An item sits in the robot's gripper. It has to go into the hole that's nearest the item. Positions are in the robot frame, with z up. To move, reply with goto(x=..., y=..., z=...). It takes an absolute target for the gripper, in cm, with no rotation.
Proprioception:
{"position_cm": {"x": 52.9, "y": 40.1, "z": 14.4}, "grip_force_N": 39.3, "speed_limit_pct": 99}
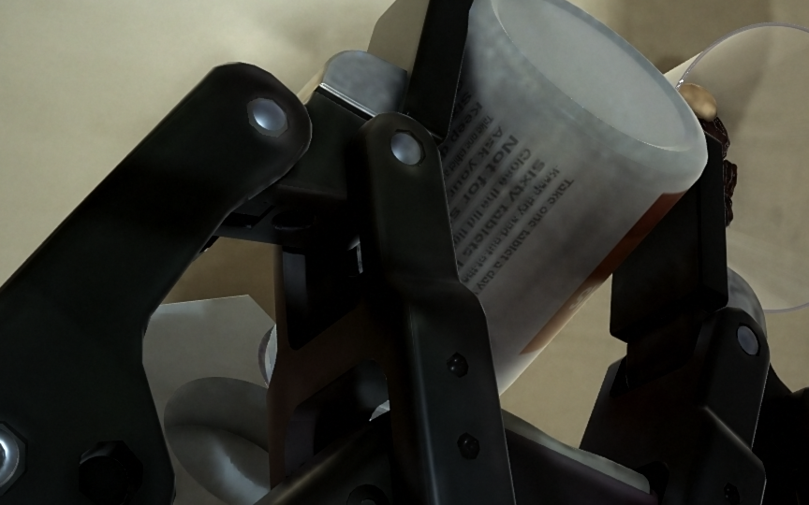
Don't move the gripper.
goto(x=52.9, y=40.1, z=14.4)

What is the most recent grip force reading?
39.3 N
